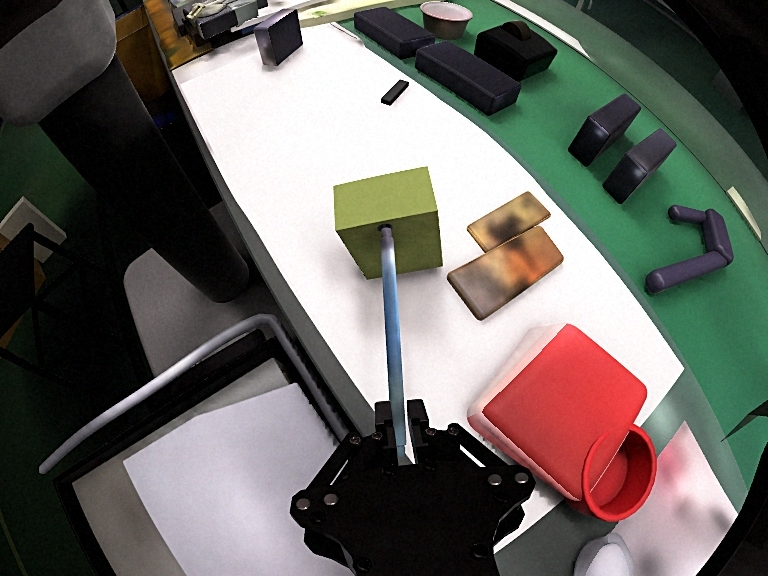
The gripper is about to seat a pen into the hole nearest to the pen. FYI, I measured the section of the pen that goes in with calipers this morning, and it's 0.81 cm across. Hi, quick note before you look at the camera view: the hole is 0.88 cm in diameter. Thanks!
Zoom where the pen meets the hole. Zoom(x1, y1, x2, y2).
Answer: zoom(340, 200, 440, 300)
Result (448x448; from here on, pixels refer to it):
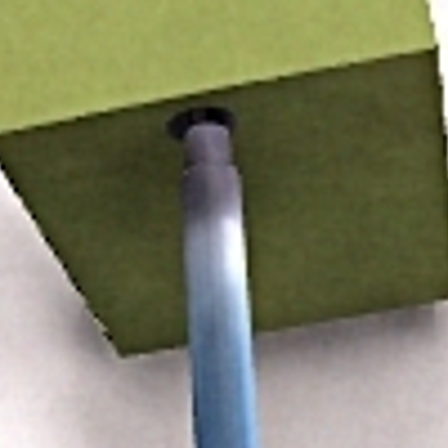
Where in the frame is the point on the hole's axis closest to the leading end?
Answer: (203, 143)
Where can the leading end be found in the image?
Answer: (207, 132)
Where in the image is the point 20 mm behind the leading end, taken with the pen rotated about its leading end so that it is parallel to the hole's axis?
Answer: (224, 262)
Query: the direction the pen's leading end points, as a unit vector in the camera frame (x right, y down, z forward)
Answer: [-0.05, -0.96, 0.28]
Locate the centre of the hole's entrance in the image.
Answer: (201, 125)
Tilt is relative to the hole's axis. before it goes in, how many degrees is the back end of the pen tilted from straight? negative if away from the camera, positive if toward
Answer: -5°
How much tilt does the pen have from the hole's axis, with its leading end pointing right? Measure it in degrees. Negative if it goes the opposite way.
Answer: +4
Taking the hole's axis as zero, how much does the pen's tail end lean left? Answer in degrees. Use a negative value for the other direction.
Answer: +4
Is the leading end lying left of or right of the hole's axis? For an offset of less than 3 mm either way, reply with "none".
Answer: none
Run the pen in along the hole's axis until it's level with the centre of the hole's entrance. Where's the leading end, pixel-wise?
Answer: (204, 114)
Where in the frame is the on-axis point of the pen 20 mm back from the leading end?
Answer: (215, 268)
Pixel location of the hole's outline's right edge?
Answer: (233, 121)
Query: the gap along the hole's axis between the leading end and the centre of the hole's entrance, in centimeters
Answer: 0.29
